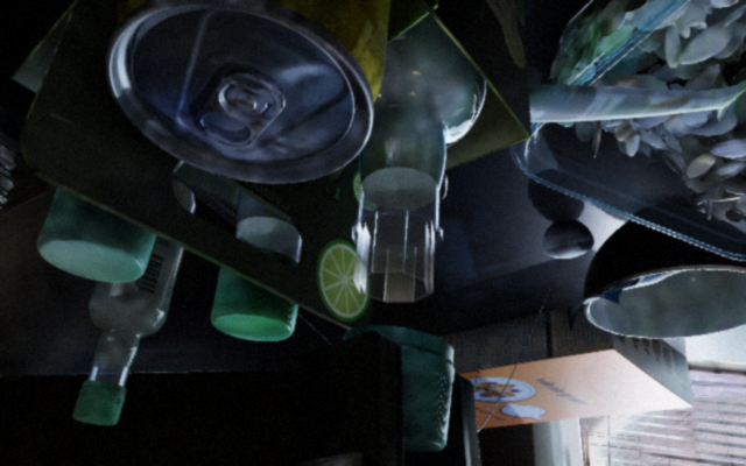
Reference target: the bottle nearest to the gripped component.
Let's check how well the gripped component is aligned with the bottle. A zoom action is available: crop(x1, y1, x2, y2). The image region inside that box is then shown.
crop(300, 150, 540, 390)
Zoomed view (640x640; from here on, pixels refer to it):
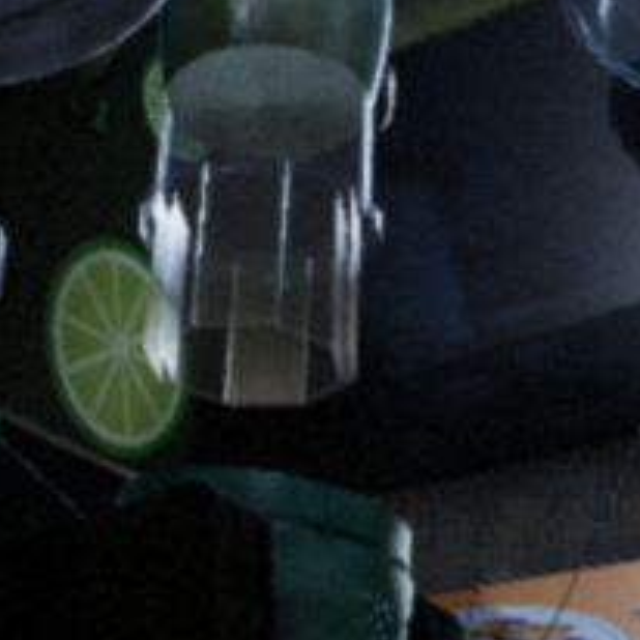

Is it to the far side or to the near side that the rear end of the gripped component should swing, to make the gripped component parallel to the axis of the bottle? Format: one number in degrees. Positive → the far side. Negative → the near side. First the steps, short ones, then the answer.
If it were straight, the gripped component would be seen about 71° from end-on
It's seen about 73° from end-on
Its rear end leans 73 - 71 = 2° to the far side, so its leading end points to the near side
Answer: -2

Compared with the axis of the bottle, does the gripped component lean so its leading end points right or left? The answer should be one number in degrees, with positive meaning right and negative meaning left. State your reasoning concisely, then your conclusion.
Leading end at (262, 517)
10 mm back along its center line: (247, 636)
If it were straight, that would be at (256, 635)
The difference has a component of 8.5 px left
At about 12.3 px/mm, that's 8.5 / 12.3 = 0.7 mm
Its rear end leans asin(0.7 / 10) = 4° that way, so its leading end points right
Answer: 4

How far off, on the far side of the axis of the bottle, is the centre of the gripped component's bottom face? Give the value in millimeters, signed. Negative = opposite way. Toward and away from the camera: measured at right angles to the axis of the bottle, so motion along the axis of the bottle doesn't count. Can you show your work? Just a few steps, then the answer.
Leading end at (262, 517), bottle at (250, 365)
Gap along the axis ≈ 18.5 mm
Pushed straight on, it lands at (274, 321)
Its miss has a component of 45.6 px to the near side
Scale that way ≈ 4.59 px/mm
Offset = 45.6 / 4.59 = 9.9 mm
Answer: -9.9
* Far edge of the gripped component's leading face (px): (259, 558)
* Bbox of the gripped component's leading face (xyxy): [117, 466, 411, 562]
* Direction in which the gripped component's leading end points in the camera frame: [0.15, -0.88, 0.46]
